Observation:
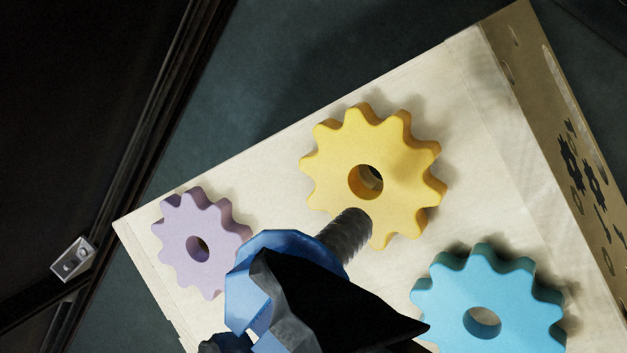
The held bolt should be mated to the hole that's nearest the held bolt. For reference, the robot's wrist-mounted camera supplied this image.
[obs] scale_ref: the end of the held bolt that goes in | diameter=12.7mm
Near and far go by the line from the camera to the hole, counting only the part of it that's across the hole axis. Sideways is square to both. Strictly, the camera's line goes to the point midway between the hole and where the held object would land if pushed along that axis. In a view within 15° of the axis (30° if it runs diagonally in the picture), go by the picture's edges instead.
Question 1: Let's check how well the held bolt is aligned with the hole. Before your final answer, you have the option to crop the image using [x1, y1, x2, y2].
[290, 100, 460, 270]
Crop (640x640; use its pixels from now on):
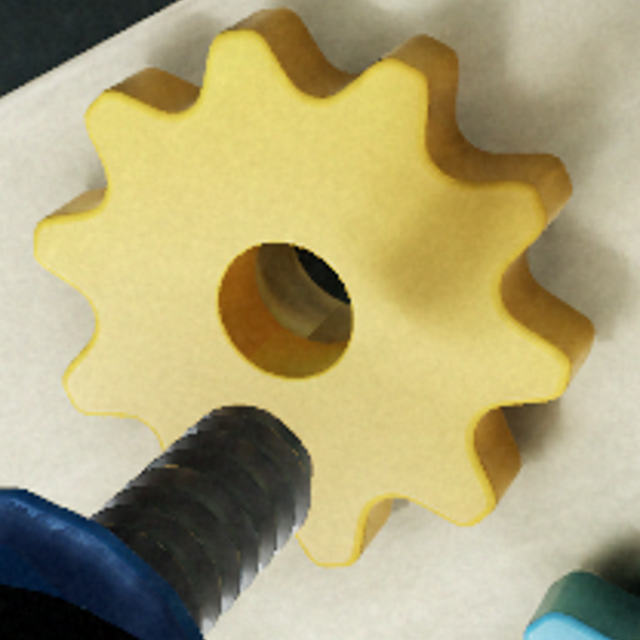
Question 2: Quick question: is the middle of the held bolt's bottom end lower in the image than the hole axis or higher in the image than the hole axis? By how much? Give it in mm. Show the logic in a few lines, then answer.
Leading end at [254, 458], hole at [284, 310]
Gap along the axis ≈ 17.8 mm
Pushed straight in, it lands at [326, 382]
Its miss has a component of 80.1 px toward the bottom of the picture
Scale that way ≈ 10.67 px/mm
Offset = 80.1 / 10.67 = 7.5 mm
Answer: 7.5 mm lower
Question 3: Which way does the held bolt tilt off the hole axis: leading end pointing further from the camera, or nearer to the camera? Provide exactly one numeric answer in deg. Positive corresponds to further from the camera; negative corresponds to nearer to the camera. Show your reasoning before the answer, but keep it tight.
Leading end at [254, 458]
20 mm back along its center line: [162, 550]
If it were straight, that would be at [156, 561]
The difference has a component of 11.6 px nearer to the camera
At about 10.1 px/mm, that's 11.6 / 10.1 = 1.1 mm
Its back end leans asin(1.1 / 20) = 3° that way, so its leading end points further from the camera
Answer: 3
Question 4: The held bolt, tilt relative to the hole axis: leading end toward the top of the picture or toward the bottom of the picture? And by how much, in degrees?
1° down
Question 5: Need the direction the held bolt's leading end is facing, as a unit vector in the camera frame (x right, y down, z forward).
[0.43, -0.29, 0.86]
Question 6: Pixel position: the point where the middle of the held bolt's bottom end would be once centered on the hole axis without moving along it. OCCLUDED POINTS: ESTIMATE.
[208, 381]
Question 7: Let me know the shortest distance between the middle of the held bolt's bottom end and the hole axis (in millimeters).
7.9
